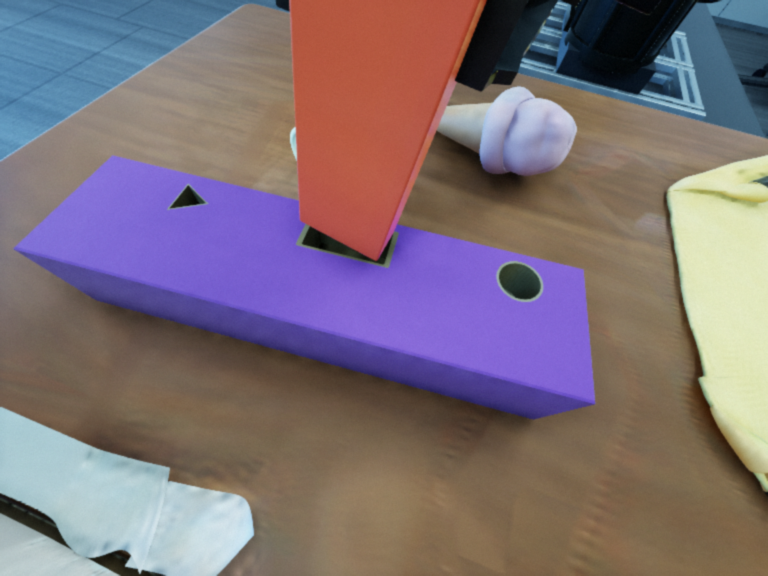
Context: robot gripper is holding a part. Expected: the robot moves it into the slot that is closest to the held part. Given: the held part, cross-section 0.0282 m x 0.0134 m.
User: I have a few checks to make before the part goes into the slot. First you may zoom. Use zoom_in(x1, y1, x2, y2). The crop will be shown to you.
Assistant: zoom_in(170, 0, 570, 400)
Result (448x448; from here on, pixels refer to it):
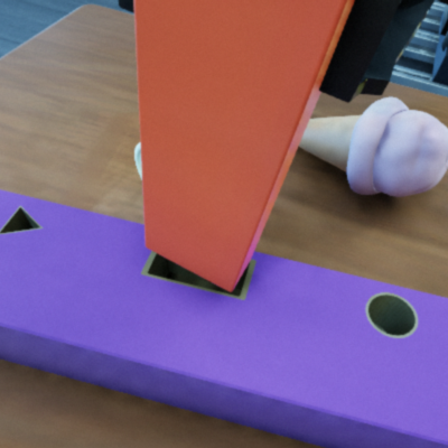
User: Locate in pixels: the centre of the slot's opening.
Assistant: (200, 267)
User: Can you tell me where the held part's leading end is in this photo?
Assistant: (198, 254)
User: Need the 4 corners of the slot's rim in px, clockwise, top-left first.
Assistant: (163, 239), (250, 261), (239, 296), (146, 273)
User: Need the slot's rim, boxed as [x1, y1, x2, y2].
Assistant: [146, 239, 250, 296]
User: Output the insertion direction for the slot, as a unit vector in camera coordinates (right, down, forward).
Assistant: [-0.07, 0.49, 0.87]
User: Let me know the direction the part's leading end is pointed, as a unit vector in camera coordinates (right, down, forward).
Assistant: [-0.21, 0.41, 0.89]
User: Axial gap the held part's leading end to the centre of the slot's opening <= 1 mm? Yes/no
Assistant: No
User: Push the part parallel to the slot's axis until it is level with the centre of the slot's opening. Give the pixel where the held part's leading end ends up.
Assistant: (199, 266)
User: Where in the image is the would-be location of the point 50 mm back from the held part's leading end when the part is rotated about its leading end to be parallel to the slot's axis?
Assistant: (190, 61)
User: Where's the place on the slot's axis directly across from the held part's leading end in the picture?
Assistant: (199, 255)
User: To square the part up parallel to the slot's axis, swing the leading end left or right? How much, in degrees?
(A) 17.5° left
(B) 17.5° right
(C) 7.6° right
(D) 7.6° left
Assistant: C
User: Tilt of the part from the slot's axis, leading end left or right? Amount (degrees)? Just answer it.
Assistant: Left, 7.6°
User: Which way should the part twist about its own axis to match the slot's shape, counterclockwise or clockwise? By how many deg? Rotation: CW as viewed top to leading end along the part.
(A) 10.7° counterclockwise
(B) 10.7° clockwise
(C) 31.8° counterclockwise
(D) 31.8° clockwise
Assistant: A
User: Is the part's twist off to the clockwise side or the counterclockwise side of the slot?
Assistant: clockwise
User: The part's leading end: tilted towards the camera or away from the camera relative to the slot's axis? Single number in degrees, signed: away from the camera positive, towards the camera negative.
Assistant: 5.2
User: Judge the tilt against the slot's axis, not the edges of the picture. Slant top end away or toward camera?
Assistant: away
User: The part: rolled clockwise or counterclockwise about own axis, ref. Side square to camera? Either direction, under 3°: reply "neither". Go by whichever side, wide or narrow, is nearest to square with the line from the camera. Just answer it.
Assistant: Clockwise
